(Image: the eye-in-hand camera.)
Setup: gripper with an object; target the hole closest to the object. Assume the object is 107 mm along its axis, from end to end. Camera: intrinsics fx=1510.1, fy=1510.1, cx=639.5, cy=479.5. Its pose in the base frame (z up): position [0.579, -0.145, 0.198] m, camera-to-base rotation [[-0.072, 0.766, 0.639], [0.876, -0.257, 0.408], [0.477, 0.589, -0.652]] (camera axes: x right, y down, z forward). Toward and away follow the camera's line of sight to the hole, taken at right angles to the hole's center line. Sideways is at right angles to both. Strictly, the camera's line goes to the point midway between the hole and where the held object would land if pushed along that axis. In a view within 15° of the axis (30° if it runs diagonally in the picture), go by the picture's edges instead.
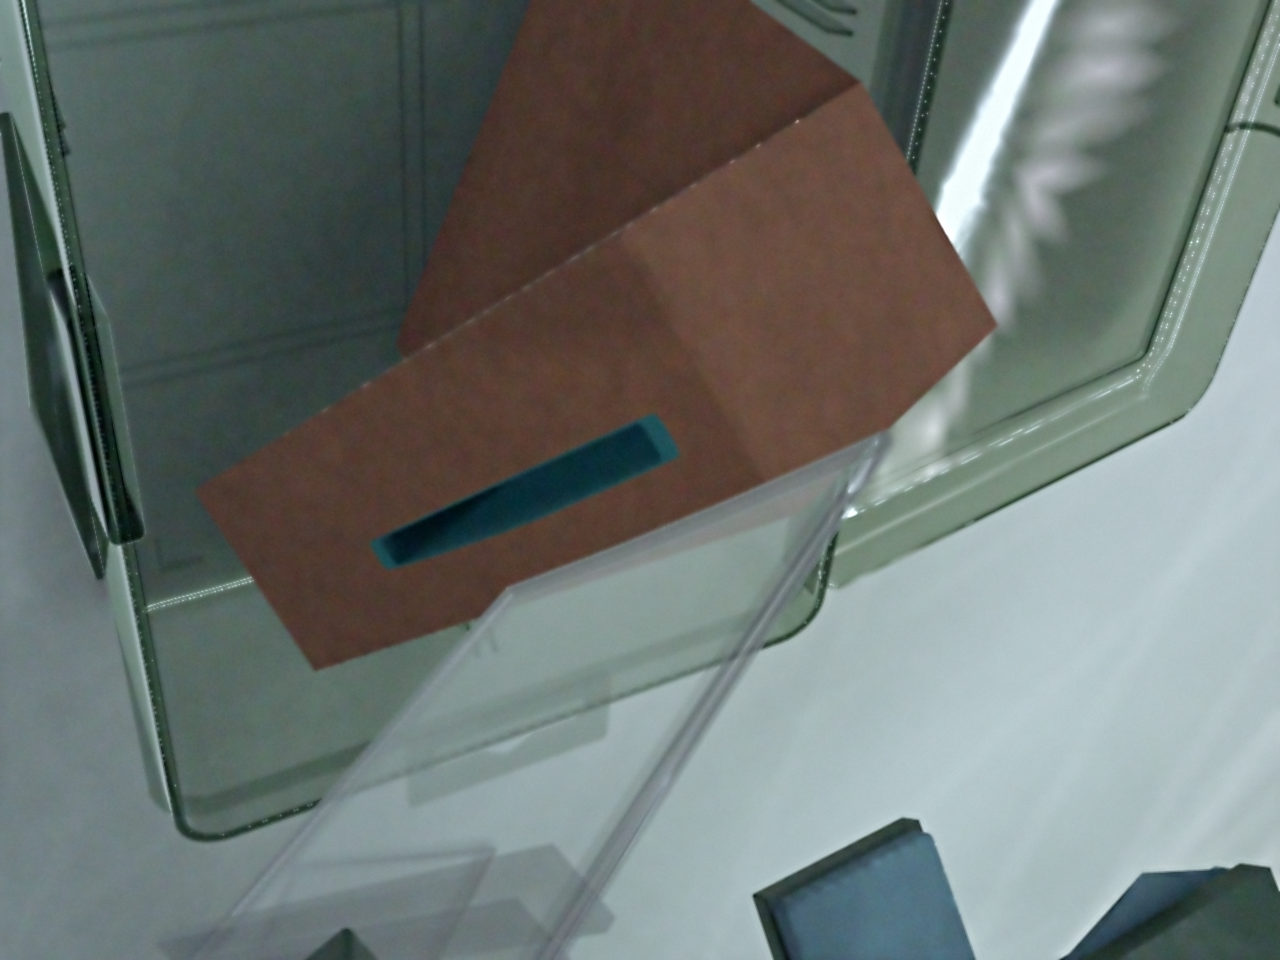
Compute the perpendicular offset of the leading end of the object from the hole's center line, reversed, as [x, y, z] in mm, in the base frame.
[19.3, -11.8, -25.4]

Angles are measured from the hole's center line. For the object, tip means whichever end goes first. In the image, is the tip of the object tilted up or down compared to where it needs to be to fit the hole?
up

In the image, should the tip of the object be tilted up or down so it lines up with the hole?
down

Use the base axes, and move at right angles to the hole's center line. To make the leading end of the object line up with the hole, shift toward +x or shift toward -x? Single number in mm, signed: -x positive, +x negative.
-19

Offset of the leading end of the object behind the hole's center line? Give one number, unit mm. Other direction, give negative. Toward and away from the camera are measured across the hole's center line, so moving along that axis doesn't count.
-32

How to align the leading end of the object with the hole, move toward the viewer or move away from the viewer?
Away

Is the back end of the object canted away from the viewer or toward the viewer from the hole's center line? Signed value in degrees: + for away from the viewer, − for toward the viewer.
-5.0

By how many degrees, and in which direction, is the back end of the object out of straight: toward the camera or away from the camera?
5.0°, toward the camera

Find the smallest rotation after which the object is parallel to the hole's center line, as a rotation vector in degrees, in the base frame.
[10, 0, -1]

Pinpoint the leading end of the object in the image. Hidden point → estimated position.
(681, 522)

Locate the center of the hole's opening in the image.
(506, 505)

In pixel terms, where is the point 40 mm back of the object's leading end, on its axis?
(455, 831)

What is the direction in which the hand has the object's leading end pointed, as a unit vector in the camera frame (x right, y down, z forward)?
[0.44, -0.56, 0.70]

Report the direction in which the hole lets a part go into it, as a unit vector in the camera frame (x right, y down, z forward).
[0.59, -0.48, 0.64]

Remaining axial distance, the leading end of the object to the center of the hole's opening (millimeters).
8 mm

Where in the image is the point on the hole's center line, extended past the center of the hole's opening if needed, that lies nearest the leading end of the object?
(458, 542)

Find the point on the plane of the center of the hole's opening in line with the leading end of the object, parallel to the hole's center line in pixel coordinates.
(729, 481)

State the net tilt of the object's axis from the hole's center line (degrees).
10.2°
